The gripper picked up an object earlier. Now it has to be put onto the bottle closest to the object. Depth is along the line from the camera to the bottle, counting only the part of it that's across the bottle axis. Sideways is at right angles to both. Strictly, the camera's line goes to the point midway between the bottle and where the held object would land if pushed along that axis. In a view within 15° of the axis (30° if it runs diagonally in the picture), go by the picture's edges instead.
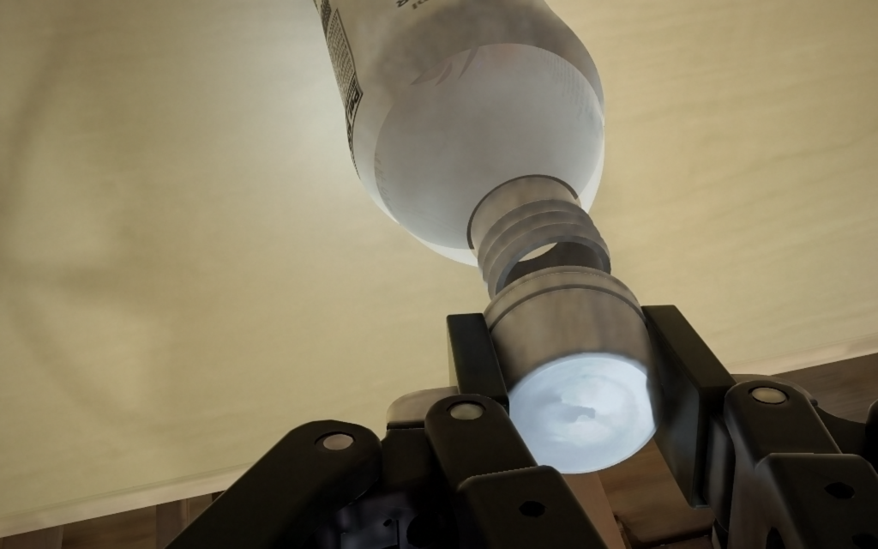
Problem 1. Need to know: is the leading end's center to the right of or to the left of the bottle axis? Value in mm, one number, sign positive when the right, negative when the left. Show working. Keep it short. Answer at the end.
Leading end at (559, 334), bottle at (553, 283)
Gap along the axis ≈ 13.9 mm
Pushed straight on, it lands at (538, 289)
Its miss has a component of 15.9 px to the left
Scale that way ≈ 4.84 px/mm
Offset = 15.9 / 4.84 = 3.3 mm
=> -3.3
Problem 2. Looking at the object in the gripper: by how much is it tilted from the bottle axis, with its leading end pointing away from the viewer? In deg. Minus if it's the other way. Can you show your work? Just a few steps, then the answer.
Leading end at (559, 334)
20 mm back along its center line: (578, 404)
If it were straight, that would be at (594, 410)
The difference has a component of 10.8 px toward the viewer
At about 3.47 px/mm, that's 10.8 / 3.47 = 3.1 mm
Its rear end leans asin(3.1 / 20) = 9° that way, so its leading end points away from the viewer
=> 9
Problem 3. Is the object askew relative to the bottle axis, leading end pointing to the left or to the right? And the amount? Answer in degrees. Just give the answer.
Right, 6 deg
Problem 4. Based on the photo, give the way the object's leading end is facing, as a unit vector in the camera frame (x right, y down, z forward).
[-0.05, -0.56, 0.83]
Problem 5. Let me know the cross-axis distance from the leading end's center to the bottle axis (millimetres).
3.3 mm
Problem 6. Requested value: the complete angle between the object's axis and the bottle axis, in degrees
11 deg
